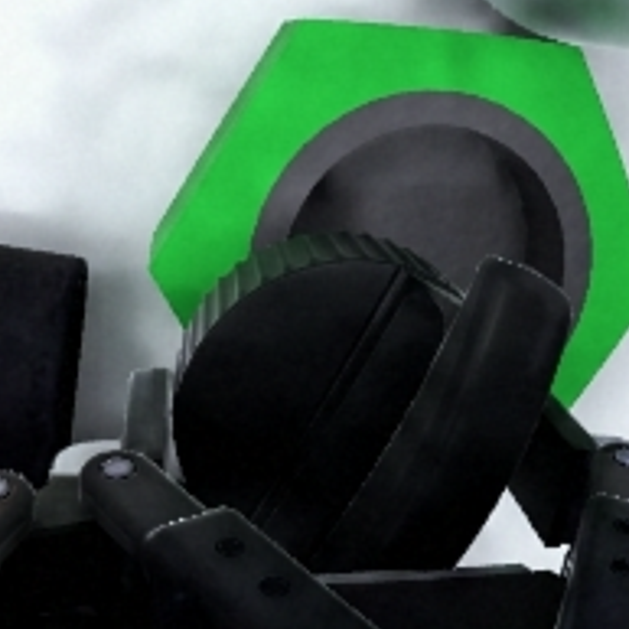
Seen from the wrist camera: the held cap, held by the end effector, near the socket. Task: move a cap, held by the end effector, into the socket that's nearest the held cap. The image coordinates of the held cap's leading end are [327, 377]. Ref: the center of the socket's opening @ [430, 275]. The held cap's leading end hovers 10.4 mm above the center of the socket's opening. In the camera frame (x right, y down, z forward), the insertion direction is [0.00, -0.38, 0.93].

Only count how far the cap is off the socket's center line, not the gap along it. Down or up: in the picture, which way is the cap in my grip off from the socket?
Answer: down

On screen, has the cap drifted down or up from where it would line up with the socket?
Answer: Down

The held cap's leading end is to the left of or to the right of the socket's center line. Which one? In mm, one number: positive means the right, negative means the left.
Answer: -24.9

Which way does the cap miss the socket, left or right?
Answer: left

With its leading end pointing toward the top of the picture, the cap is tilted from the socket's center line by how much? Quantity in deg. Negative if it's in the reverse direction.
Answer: +1

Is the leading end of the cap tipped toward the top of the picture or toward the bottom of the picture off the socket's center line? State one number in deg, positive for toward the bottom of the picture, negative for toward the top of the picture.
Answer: -1

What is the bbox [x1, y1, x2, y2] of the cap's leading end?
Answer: [174, 228, 472, 504]

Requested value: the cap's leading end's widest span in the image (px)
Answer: 302 px

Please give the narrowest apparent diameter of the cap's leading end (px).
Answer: 269 px

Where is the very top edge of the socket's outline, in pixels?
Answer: [443, 124]

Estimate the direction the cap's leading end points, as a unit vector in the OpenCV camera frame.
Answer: [0.00, -0.39, 0.92]

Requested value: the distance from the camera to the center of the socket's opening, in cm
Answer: 18.7 cm

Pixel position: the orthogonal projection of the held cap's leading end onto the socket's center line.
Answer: [444, 290]

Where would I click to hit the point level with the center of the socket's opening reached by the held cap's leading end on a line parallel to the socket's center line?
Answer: [320, 359]
